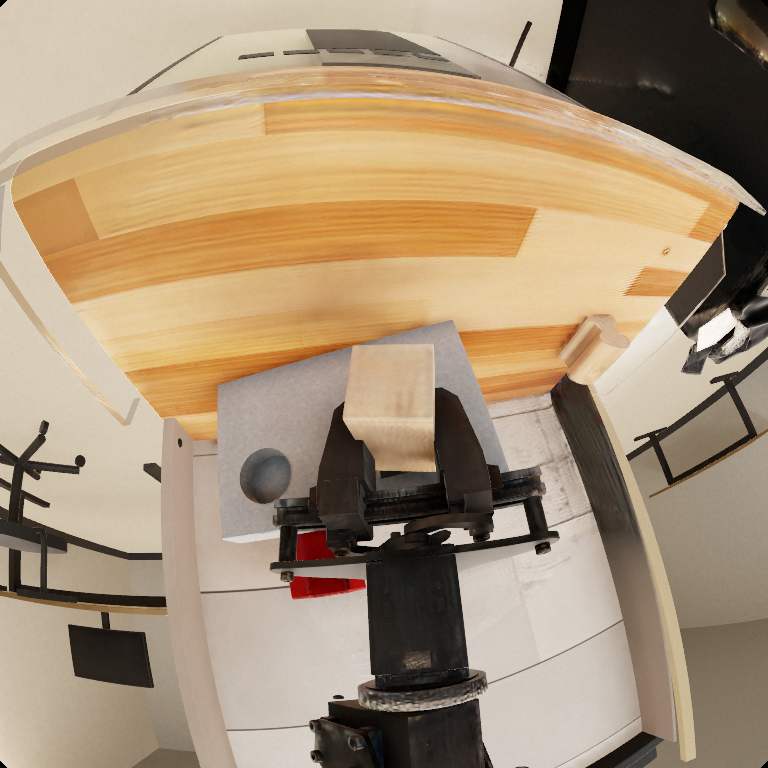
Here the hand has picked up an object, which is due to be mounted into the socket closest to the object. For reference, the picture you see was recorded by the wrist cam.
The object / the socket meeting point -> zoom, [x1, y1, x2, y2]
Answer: [340, 350, 520, 530]
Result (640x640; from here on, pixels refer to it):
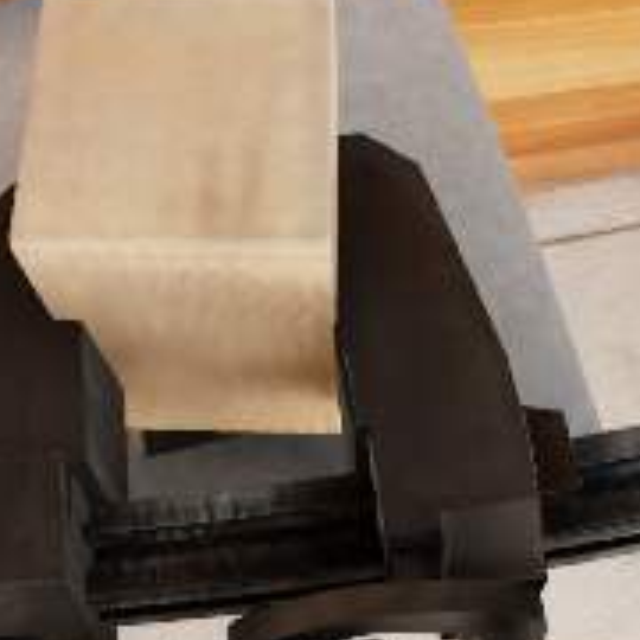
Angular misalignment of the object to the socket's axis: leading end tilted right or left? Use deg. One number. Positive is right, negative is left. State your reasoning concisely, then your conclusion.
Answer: Leading end at [235, 328]
50 mm back along its center line: [191, 158]
If it were straight, that would be at [183, 164]
The difference has a component of 9.3 px right
At about 9.96 px/mm, that's 9.3 / 9.96 = 0.9 mm
Its rear end leans asin(0.9 / 50) = 1° that way, so its leading end points left
So: -1
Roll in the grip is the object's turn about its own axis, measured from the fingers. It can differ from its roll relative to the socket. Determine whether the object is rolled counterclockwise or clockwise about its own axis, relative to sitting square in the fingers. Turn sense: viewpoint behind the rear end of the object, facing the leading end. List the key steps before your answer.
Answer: Across its leading end, its midline runs from [128, 326] to [343, 329]
Square in the fingers, that would run from [128, 342] to [342, 313]
So it's rolled about 9° clockwise
So: Clockwise
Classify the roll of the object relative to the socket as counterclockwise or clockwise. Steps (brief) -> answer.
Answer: Across its leading end, its midline runs from [128, 326] to [343, 329]
Matched to the socket, that would run from [130, 354] to [339, 300]
So it's rolled about 16° clockwise
So: Clockwise
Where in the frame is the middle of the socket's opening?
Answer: [221, 328]
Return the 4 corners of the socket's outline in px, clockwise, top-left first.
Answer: [93, 256], [300, 201], [358, 403], [136, 460]
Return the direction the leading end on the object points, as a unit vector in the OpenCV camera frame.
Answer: [0.14, 0.48, 0.86]
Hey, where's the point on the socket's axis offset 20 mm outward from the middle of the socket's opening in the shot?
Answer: [203, 275]
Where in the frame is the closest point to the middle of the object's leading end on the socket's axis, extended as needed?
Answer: [218, 320]
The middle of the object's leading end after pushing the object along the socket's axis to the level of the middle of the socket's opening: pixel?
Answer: [237, 335]
